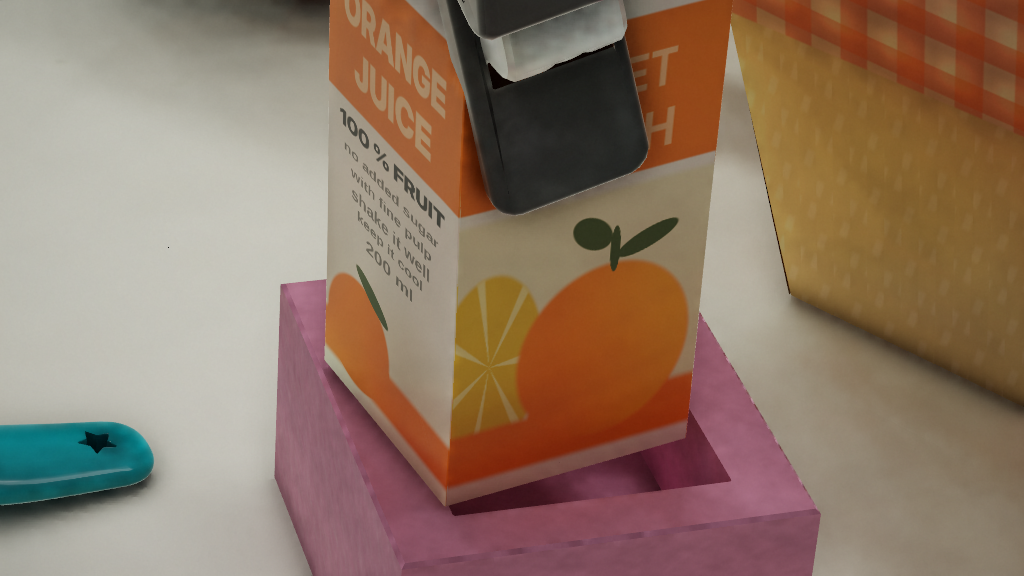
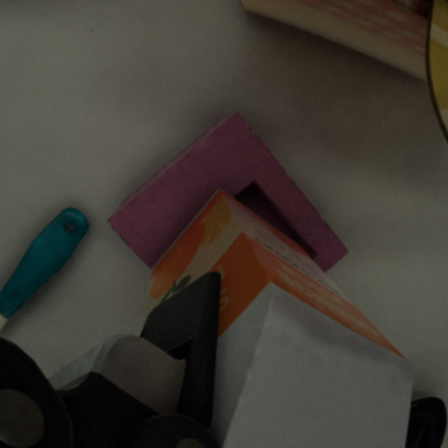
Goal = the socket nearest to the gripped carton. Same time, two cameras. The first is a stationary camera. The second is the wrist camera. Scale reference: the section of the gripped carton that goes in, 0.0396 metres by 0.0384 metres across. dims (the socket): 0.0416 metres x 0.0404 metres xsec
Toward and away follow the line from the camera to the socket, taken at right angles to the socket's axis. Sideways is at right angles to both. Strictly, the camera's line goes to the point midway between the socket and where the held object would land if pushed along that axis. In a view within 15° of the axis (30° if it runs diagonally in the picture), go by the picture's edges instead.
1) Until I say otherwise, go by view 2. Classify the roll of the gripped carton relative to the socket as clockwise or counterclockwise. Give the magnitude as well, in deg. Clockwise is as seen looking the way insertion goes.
12° counterclockwise
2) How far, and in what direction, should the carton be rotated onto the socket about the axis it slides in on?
12 degrees clockwise
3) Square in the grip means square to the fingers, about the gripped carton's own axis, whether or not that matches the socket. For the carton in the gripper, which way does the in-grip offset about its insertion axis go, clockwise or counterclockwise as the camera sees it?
counterclockwise
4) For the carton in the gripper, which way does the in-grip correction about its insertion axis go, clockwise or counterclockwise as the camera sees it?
clockwise
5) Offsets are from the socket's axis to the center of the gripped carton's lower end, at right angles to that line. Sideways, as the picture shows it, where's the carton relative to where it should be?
Too far left
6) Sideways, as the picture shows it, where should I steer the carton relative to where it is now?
Further right
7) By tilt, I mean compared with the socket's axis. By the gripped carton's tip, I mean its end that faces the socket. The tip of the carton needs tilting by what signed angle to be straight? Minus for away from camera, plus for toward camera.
-2°
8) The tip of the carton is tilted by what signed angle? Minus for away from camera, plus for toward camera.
+2°
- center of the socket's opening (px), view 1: (550, 416)
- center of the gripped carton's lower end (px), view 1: (503, 398)
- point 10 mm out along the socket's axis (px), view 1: (555, 359)
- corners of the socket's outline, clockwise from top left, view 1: (377, 354), (641, 324), (731, 481), (450, 517)
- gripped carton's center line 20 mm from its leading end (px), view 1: (511, 285)
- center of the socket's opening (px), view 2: (245, 254)
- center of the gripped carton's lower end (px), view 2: (226, 257)
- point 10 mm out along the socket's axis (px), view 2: (250, 264)
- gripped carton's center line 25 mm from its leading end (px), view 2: (237, 288)
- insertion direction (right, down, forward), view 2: [-0.13, -0.04, 0.99]
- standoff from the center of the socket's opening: 1.1 mm
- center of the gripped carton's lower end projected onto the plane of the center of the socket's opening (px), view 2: (225, 256)
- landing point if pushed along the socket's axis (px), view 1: (502, 404)
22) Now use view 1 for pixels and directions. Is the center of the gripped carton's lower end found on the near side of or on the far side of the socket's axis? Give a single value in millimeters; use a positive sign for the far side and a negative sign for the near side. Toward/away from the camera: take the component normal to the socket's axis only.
2.0
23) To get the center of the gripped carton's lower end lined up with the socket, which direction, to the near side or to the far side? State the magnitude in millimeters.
2.0 mm to the near side
